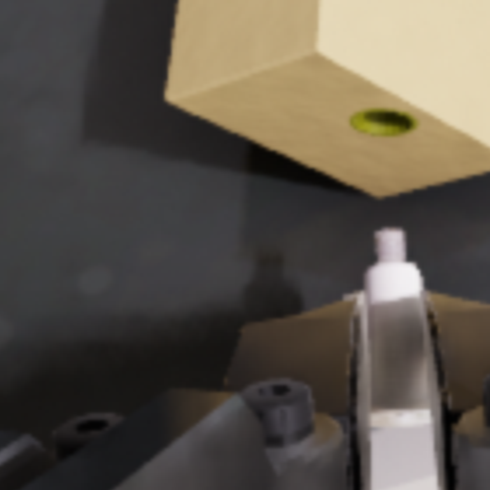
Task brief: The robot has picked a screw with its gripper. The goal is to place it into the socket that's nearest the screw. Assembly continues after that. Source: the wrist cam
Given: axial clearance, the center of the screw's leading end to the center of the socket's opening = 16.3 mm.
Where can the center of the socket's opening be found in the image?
(383,122)

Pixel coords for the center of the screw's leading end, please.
(389,231)

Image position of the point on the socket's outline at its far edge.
(383,134)

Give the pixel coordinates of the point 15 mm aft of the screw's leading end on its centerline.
(395,348)

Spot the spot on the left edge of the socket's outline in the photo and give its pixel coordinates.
(354,121)

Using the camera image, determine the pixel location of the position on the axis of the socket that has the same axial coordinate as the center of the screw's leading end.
(378,237)

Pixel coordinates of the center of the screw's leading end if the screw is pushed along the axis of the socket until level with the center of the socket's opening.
(394,115)

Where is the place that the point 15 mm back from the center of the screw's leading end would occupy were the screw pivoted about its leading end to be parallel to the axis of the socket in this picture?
(384,348)

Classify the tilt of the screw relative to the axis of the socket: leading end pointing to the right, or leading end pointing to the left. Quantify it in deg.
5.3 deg left

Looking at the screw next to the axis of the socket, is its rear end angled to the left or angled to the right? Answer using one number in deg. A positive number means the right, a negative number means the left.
5.3

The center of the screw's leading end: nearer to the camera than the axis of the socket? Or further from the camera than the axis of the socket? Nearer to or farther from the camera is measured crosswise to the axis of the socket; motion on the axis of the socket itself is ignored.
Nearer
